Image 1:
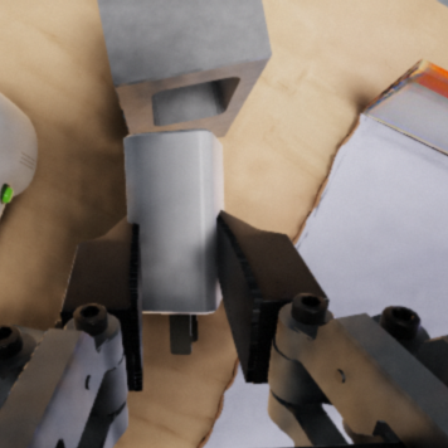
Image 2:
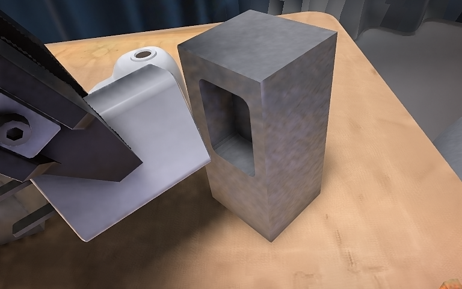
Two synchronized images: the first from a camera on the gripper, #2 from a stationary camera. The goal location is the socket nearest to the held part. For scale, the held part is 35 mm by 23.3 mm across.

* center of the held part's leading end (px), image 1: (177, 139)
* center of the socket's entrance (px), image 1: (192, 104)
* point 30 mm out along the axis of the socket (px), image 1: (210, 198)
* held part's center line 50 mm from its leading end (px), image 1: (183, 308)
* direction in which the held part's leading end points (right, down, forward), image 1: [-0.04, -0.99, -0.11]
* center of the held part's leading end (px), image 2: (182, 112)
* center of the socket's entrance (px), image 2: (227, 130)
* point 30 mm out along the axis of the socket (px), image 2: (162, 176)
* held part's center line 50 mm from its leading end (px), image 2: (40, 193)
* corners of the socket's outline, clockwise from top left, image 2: (197, 76), (248, 100), (255, 180), (212, 151)
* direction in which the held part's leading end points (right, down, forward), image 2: [0.80, -0.52, 0.31]
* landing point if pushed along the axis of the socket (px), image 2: (209, 95)
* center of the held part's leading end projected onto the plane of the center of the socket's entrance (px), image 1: (169, 96)
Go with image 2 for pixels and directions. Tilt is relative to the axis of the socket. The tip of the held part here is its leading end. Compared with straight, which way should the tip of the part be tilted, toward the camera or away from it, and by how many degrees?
Away from the camera, 10°
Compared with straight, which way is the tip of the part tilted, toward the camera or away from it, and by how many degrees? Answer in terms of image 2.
Toward the camera, 10°
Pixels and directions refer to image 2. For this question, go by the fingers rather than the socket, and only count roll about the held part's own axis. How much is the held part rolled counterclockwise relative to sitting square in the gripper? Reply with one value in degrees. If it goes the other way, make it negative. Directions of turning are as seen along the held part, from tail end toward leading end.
+15
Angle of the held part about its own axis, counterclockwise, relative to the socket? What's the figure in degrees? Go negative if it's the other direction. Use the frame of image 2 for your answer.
+14
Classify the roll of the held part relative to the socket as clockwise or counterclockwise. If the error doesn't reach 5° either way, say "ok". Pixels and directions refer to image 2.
counterclockwise
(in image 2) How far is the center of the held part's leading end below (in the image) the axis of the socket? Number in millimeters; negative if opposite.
-14.2
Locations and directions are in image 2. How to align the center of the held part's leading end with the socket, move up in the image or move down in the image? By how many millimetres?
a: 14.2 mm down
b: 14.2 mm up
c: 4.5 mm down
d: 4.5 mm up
a
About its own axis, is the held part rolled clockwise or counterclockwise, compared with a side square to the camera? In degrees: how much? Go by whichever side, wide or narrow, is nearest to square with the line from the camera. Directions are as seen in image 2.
clockwise, 24°
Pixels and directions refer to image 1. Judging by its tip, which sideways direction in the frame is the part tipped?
Right
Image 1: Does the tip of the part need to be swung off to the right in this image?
No.
